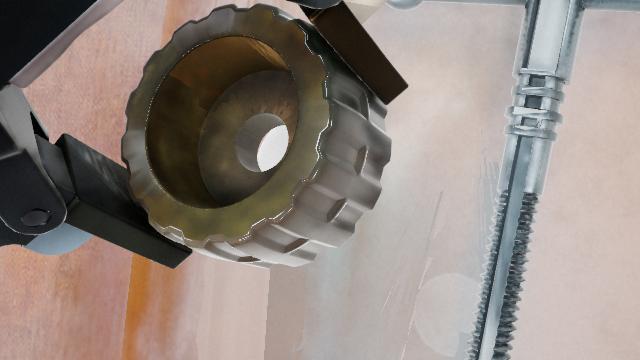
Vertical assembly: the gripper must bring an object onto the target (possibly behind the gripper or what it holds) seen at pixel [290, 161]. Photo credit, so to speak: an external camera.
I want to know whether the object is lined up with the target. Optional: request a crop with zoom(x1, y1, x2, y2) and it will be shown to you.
zoom(120, 10, 440, 330)
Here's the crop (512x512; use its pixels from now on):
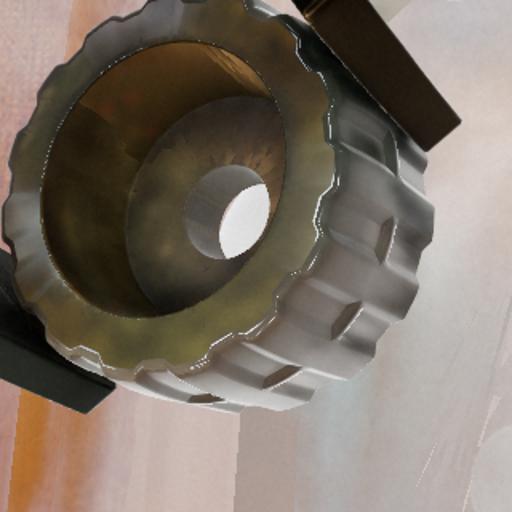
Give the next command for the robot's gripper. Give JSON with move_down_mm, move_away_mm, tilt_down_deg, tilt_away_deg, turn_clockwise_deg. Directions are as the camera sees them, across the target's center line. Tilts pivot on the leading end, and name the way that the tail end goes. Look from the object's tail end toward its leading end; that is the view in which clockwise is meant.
{"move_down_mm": 1.5, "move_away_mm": 2.1, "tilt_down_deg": 4, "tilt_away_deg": -3, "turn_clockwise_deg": 0}
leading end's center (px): (262, 229)
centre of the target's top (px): (272, 242)
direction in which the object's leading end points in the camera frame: [0.42, 0.20, 0.88]
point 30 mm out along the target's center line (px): (185, 212)
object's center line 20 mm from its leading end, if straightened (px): (202, 207)
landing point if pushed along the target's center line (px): (285, 238)
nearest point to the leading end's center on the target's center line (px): (249, 234)
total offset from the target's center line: 2.5 mm
